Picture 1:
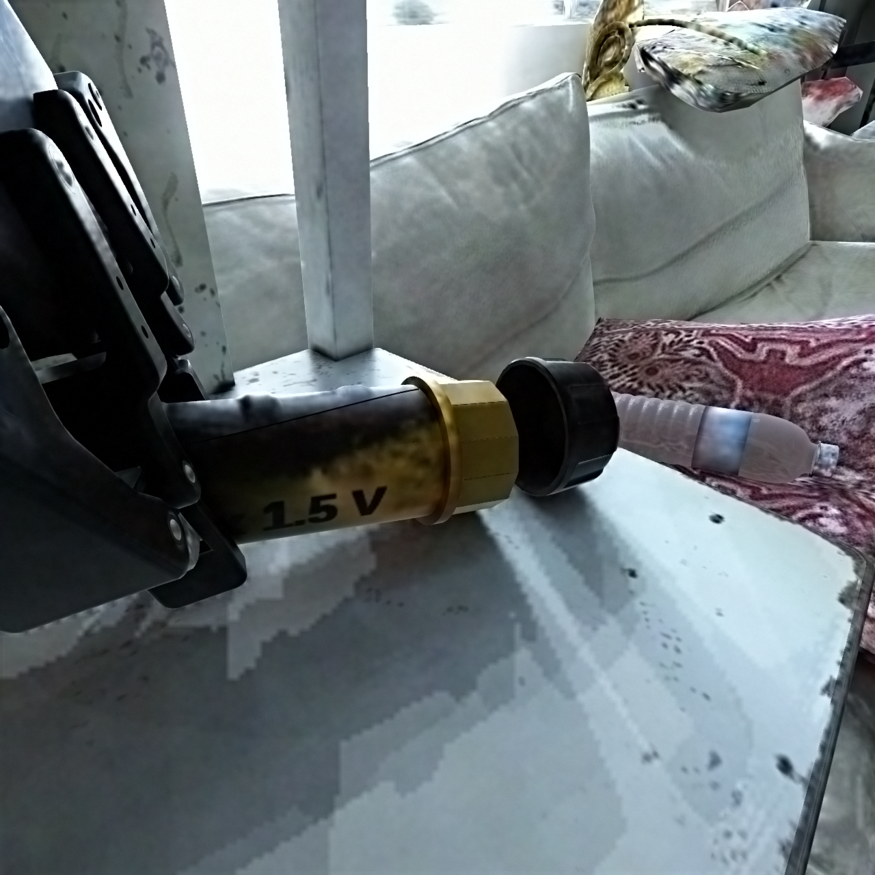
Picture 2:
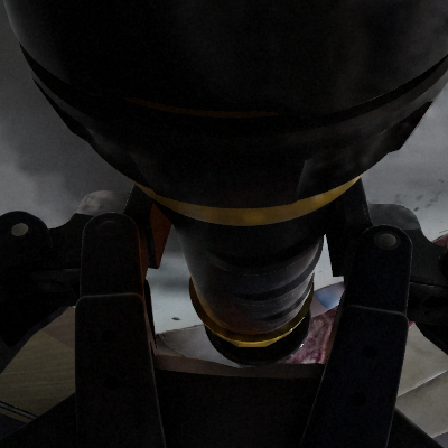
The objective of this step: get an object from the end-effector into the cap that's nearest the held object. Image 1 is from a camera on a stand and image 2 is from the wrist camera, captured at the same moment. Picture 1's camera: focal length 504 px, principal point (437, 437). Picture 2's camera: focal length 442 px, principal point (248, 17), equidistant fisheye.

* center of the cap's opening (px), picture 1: (525, 427)
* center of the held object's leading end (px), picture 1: (482, 443)
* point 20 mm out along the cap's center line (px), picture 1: (478, 435)
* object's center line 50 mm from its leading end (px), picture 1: (347, 459)
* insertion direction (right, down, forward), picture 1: [0.91, -0.14, 0.39]
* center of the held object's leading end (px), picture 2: (252, 300)
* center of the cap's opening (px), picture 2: (257, 316)
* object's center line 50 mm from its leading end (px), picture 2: (250, 263)
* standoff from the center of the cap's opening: 19 mm
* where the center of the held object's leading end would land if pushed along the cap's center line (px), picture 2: (252, 312)
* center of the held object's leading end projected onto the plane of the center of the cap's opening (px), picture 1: (527, 435)

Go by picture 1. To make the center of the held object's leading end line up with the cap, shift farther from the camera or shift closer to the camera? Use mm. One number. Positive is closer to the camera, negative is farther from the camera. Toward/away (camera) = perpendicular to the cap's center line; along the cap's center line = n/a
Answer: -1

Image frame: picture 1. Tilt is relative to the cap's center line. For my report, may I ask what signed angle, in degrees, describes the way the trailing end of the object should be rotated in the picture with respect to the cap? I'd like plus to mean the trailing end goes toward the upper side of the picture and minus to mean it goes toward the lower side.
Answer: -2°

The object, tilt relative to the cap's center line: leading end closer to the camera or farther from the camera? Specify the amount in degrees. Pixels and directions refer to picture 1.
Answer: farther, 2°
